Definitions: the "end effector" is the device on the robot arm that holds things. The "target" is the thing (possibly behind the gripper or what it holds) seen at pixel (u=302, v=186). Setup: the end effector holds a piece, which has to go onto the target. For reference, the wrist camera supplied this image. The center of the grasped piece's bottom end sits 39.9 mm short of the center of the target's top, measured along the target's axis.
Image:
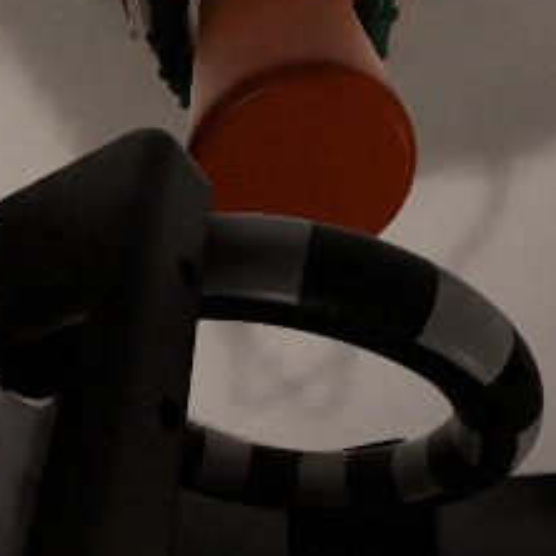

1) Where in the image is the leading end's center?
(273, 369)
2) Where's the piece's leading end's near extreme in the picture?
(224, 200)
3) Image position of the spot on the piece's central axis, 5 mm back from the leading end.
(267, 405)
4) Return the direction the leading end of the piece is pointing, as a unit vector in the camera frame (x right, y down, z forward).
[0.18, -0.82, 0.55]
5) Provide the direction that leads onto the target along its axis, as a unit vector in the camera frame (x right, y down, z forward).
[-0.03, -0.72, 0.70]
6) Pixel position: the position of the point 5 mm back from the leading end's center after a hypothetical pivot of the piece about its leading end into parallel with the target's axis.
(276, 401)
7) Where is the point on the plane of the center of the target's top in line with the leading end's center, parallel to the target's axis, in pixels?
(257, 192)
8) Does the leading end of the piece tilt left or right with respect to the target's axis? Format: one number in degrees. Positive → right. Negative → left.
14
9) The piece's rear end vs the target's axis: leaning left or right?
left
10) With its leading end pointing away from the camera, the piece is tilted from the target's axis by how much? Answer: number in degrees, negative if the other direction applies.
-8
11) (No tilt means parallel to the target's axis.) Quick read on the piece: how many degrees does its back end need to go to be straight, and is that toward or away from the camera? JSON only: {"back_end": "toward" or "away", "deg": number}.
{"back_end": "toward", "deg": 8}
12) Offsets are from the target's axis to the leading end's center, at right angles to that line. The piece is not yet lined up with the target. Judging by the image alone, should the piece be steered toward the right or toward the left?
Toward the right
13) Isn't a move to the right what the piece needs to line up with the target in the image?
Yes
